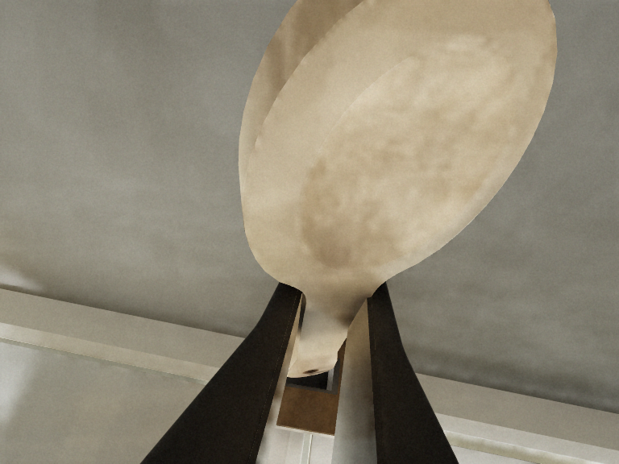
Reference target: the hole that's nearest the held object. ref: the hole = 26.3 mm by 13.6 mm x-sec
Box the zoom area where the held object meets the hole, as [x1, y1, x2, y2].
[250, 300, 350, 400]
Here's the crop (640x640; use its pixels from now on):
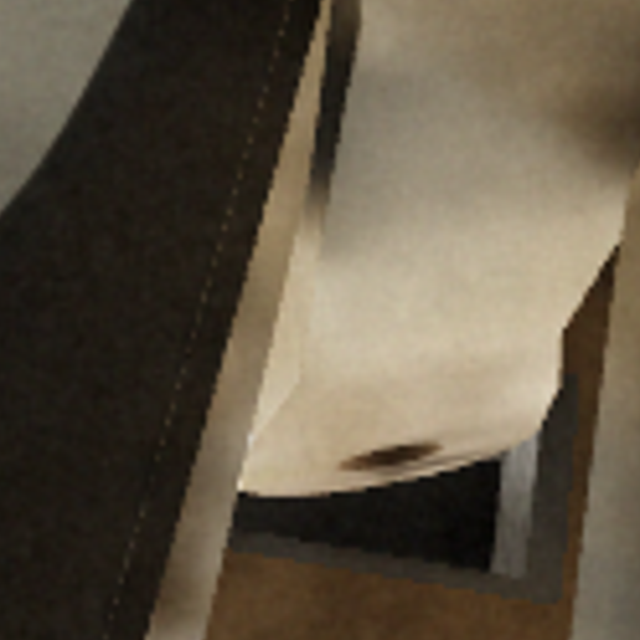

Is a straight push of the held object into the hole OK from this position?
Not yet. Twist the held object 18.7 degrees clockwise, as seen from its back end. Then guide it straight in.

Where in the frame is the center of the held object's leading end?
[369, 426]

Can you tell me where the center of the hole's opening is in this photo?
[364, 452]

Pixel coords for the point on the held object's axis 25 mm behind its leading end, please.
[396, 345]

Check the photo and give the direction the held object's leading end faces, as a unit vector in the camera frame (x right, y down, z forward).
[-0.07, 0.56, 0.83]

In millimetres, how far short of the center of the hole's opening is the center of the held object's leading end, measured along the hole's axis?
Hard to tell from nearly end-on: probably 2 to 20 mm. A look from the side would help.

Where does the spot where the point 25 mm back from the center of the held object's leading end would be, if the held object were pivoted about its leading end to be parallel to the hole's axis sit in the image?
[388, 345]

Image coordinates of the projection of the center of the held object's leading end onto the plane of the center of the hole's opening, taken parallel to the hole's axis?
[362, 454]
